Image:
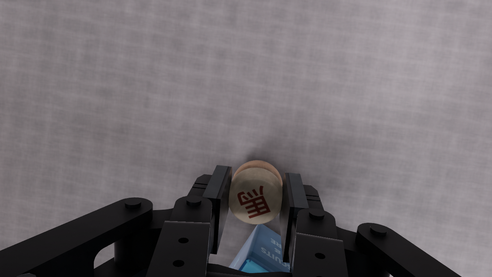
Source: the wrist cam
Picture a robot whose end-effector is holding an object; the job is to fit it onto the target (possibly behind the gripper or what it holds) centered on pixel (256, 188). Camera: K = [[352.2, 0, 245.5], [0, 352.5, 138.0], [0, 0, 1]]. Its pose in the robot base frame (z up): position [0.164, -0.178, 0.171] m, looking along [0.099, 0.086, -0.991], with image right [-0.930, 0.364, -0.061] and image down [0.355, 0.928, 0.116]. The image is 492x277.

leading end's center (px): (256,190)
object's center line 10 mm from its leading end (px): (255,201)
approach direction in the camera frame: [0.06, -0.12, 0.99]
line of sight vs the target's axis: 14.9°
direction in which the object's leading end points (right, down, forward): [0.08, -0.36, 0.93]
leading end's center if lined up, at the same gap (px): (256,191)
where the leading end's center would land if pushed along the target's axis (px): (256,187)
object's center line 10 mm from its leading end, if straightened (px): (255,196)
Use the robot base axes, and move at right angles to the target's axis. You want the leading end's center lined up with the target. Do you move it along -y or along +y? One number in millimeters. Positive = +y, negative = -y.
+1
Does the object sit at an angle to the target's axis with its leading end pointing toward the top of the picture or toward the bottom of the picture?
up
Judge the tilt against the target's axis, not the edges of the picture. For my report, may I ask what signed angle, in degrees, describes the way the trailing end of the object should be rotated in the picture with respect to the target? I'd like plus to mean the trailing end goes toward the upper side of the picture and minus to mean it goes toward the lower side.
+14.7°
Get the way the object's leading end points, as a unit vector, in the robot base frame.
[-0.11, -0.23, -0.97]
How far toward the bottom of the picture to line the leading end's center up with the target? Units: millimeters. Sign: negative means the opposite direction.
+1
